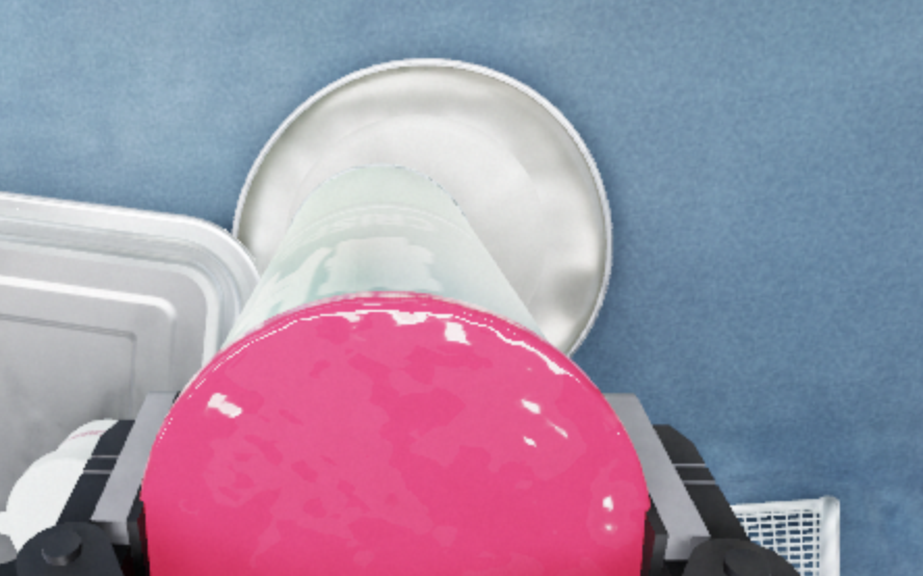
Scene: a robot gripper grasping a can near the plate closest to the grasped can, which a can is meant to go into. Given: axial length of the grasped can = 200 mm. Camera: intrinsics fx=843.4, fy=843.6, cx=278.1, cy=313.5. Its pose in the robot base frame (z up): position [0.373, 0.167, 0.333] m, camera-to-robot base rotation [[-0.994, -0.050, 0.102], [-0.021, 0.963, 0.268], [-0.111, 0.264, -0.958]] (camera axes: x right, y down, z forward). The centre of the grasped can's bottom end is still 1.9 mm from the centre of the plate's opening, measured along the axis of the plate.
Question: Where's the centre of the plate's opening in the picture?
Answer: (417, 256)
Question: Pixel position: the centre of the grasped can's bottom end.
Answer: (378, 258)
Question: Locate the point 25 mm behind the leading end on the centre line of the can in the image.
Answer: (378, 273)
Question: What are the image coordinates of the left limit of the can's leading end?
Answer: (284, 256)
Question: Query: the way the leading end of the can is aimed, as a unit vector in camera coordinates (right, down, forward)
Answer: [0.11, -0.26, 0.96]
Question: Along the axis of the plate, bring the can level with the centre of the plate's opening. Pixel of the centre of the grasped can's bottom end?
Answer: (378, 257)
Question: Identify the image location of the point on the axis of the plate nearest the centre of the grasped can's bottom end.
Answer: (418, 257)
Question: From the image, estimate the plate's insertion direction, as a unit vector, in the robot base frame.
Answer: [0.00, 0.00, -1.00]
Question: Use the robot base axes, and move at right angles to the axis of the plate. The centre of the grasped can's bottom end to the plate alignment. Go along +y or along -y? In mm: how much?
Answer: 1.1 mm -y
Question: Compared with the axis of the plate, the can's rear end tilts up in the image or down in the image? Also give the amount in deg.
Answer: 0 deg
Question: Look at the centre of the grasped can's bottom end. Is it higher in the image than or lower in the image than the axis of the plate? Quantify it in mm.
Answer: 0.7 mm lower
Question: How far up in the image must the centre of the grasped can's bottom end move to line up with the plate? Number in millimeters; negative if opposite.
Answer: 0.7
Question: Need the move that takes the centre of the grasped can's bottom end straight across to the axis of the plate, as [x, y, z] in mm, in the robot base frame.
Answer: [-14.4, -1.1, 0.0]
